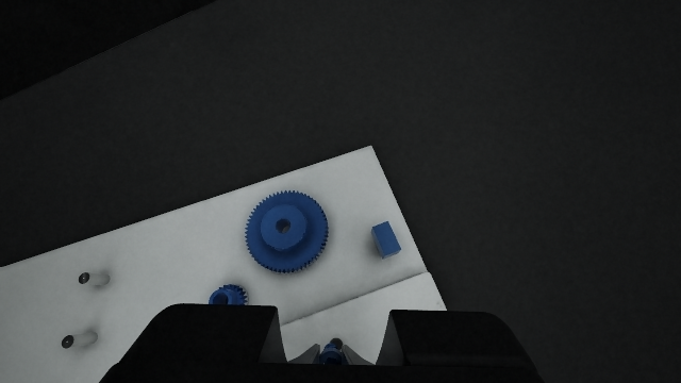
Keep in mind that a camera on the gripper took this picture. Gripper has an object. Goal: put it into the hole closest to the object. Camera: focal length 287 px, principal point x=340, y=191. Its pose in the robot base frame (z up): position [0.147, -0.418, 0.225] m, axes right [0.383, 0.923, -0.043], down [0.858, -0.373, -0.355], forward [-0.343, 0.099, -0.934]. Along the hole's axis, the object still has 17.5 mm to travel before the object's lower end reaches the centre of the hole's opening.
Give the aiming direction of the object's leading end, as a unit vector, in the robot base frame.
[-0.09, -0.03, -1.00]
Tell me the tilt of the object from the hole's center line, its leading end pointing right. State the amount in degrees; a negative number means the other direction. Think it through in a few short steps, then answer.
Leading end at x=330, y=350
20 mm back along its center line: x=330, y=360
If it were straight, that would be at x=327, y=357
The difference has a component of 2.4 px right
At about 1.94 px/mm, that's 2.4 / 1.94 = 1.2 mm
Its back end leans asin(1.2 / 20) = 3° that way, so its leading end points left
So: -3
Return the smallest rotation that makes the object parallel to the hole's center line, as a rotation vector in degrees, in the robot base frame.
[2, -5, 0]
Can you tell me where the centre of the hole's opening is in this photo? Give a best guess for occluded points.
x=336, y=345
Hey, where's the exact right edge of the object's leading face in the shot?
x=337, y=350
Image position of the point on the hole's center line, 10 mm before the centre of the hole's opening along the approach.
x=335, y=348
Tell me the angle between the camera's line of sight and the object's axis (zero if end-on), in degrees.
12°
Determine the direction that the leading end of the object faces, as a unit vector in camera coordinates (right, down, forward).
[-0.02, 0.29, 0.96]
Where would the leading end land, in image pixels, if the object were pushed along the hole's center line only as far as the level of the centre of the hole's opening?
x=332, y=346
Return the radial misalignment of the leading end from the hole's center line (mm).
2.1 mm
